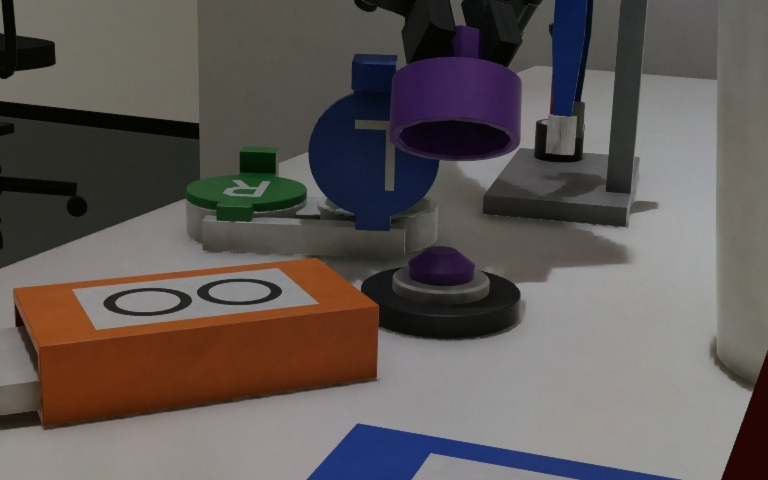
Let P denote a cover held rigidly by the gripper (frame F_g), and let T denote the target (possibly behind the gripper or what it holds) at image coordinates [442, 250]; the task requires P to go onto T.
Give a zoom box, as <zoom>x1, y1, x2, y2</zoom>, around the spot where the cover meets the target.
<zoom>340, 0, 660, 320</zoom>
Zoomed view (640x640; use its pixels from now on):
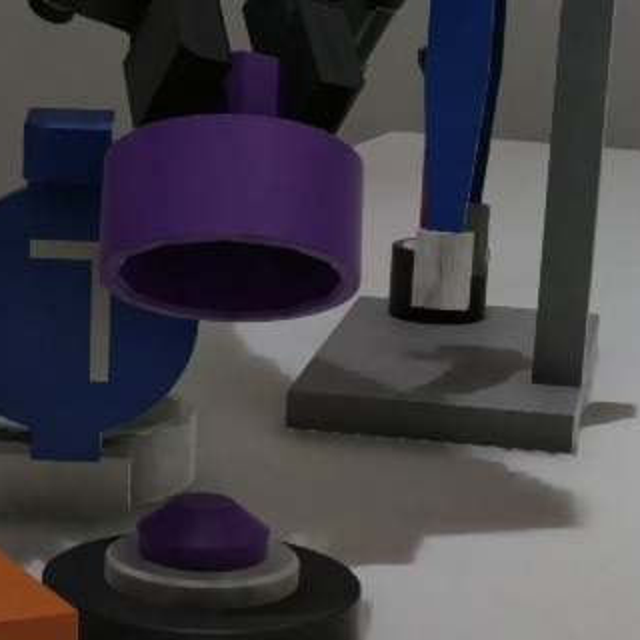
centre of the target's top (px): (204, 500)
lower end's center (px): (228, 281)
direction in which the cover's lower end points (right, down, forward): [-0.06, 0.97, -0.25]
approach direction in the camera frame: [-0.03, 0.96, 0.27]
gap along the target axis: 33.3 mm
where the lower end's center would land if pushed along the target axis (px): (219, 502)
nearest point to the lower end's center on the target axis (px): (213, 280)

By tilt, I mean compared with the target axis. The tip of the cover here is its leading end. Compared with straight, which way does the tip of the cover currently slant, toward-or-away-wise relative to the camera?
Toward the camera

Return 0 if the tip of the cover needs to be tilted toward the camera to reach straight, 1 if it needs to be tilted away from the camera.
1
